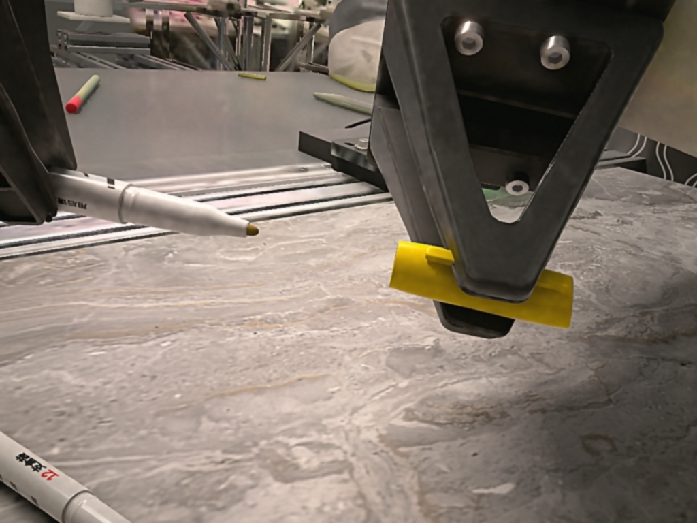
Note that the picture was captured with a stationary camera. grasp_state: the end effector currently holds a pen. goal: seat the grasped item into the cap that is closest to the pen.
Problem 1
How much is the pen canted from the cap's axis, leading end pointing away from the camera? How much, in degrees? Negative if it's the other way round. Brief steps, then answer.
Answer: Leading end at (258, 232)
30 mm back along its center line: (137, 205)
If it were straight, that would be at (136, 205)
The difference has a component of 1.1 px away from the camera
At about 1.69 px/mm, that's 1.1 / 1.69 = 0.7 mm
Its tail end leans asin(0.7 / 30) = 1° that way, so its leading end points toward the camera
So: -1

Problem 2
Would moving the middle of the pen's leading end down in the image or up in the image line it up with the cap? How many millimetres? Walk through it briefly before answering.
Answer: Leading end at (258, 232), cap at (393, 264)
Gap along the axis ≈ 32.4 mm
Pushed straight in, it lands at (394, 261)
Its miss has a component of 2.3 px up in the image
Scale that way ≈ 4.37 px/mm
Offset = 2.3 / 4.37 = 0.5 mm
So: Down, 0.5 mm

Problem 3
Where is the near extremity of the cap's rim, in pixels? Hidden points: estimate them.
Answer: (394, 264)

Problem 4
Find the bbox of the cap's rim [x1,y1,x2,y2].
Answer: [389, 243, 398, 284]

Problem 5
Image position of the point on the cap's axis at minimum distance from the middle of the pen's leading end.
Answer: (255, 233)
